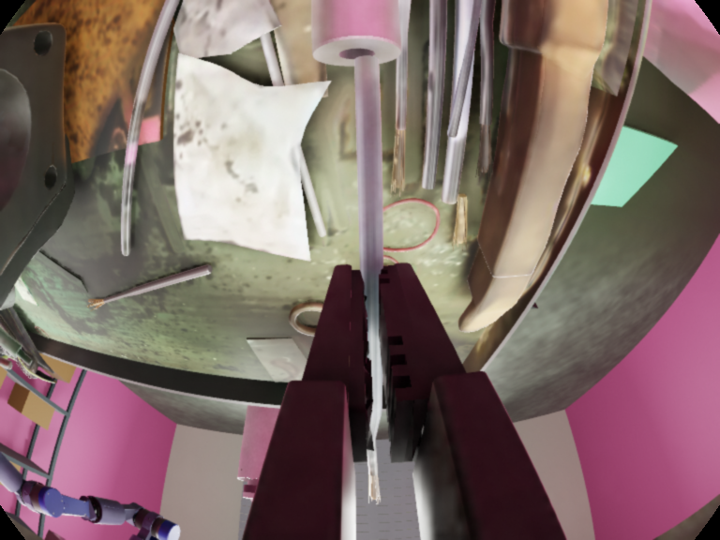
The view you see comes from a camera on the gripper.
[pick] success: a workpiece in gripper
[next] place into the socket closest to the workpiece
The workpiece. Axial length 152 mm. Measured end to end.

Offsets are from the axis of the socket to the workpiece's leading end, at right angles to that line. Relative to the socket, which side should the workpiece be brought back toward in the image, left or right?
Left
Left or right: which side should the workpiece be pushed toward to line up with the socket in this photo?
left
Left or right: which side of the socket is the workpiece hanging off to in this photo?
right
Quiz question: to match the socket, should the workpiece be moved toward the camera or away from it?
Away from it
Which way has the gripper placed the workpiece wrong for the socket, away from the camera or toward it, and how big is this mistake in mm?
Toward the camera, 1.7 mm.
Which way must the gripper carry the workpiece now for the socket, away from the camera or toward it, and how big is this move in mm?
Away from the camera, 1.7 mm.
